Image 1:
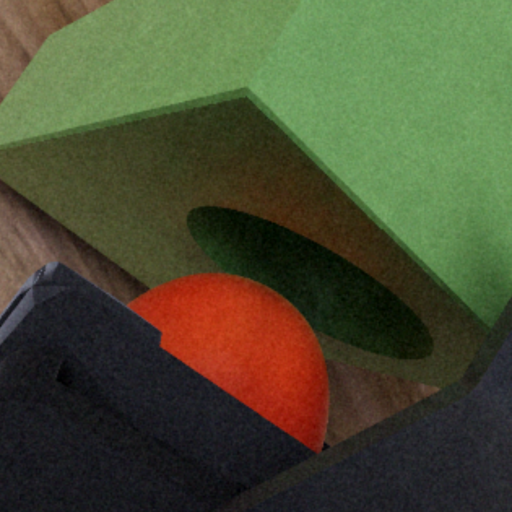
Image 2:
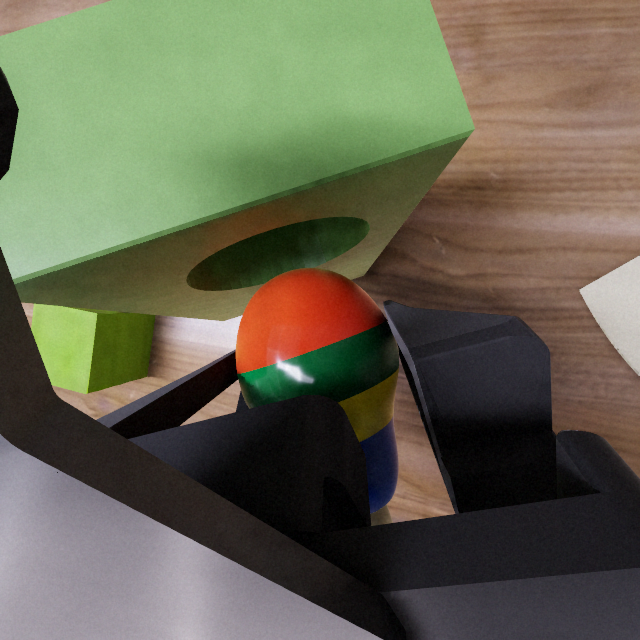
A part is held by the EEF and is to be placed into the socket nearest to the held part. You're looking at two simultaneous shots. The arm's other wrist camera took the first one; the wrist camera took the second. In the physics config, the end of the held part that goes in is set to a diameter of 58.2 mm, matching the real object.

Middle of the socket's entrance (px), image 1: [305, 288]
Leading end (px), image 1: [268, 291]
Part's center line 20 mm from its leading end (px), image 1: [227, 362]
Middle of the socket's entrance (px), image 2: [281, 260]
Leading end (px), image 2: [288, 273]
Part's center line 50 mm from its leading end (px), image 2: [330, 396]
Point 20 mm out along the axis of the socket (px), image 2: [299, 315]
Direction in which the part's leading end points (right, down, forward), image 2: [-0.33, -0.95, 0.02]
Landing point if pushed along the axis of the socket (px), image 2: [286, 267]
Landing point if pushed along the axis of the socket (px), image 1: [273, 283]
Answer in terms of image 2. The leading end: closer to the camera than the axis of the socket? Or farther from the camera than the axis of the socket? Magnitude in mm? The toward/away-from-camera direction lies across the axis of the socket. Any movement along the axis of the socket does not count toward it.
Farther, 13.0 mm
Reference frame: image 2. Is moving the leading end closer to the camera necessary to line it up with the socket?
Yes
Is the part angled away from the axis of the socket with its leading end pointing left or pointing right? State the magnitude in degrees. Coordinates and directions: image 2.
Left, 1°
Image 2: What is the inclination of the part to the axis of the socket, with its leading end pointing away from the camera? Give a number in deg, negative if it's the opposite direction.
-1
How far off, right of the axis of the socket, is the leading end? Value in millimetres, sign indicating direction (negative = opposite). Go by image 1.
-7.1
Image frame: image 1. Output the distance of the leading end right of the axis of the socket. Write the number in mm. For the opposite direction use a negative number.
-7.1
